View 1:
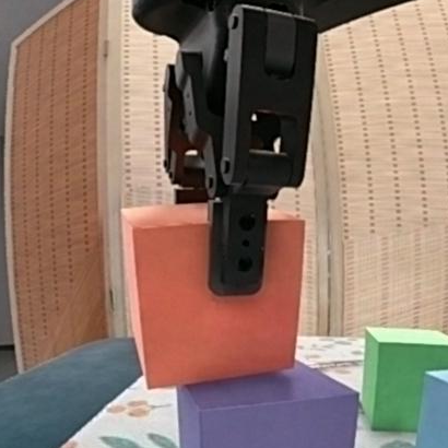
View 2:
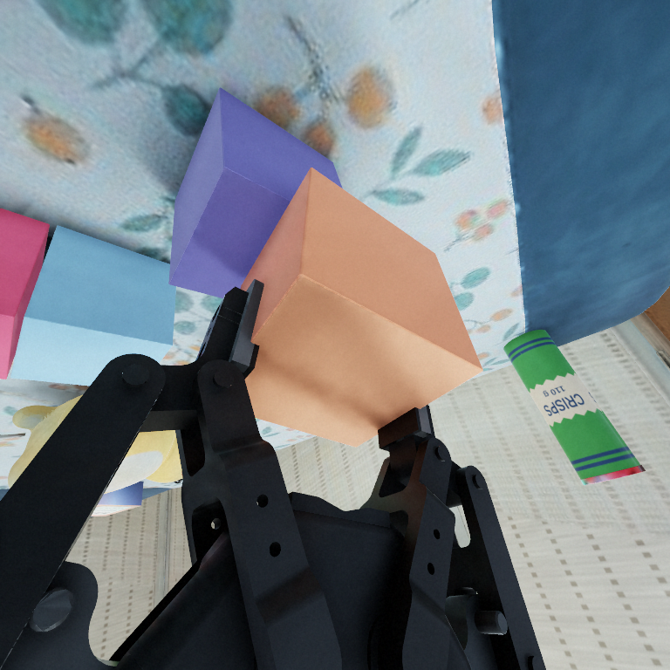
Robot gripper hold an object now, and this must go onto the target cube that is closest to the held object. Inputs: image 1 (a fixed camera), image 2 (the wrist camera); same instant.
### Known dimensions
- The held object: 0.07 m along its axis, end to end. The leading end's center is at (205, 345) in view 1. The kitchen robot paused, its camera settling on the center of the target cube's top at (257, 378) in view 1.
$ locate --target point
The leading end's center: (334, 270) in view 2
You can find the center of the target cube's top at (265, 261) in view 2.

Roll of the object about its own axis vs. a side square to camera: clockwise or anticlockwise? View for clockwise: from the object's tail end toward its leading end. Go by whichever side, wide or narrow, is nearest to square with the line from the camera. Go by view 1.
Anticlockwise

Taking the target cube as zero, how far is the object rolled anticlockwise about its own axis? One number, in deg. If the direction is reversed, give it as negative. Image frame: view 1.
3

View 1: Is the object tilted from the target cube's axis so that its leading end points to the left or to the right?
Left

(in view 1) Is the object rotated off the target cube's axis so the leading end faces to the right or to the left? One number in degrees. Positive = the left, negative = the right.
2

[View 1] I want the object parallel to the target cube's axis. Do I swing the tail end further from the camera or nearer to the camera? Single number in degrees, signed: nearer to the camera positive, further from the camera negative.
-16

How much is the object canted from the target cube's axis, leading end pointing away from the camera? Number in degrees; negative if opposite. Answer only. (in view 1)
16

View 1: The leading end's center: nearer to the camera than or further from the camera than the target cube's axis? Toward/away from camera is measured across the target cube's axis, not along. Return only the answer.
Further

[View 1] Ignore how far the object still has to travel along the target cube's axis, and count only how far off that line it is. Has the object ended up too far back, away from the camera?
Yes
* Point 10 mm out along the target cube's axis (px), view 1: (257, 357)
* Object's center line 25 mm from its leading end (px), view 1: (204, 301)
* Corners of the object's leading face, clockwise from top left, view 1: (132, 328), (245, 314), (294, 368), (147, 390)
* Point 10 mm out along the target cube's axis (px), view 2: (267, 275)
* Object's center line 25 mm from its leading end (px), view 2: (335, 303)
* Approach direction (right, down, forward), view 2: [-0.21, -0.83, 0.52]
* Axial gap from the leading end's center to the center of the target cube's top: 12 mm
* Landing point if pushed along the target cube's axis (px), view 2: (329, 252)
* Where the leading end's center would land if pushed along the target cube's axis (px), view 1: (206, 368)

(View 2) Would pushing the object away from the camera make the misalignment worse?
Yes

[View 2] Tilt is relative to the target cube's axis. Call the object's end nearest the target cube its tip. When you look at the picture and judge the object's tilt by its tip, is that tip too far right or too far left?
The tip is too far right.

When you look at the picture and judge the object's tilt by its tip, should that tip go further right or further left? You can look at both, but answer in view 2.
The tip should go further left.
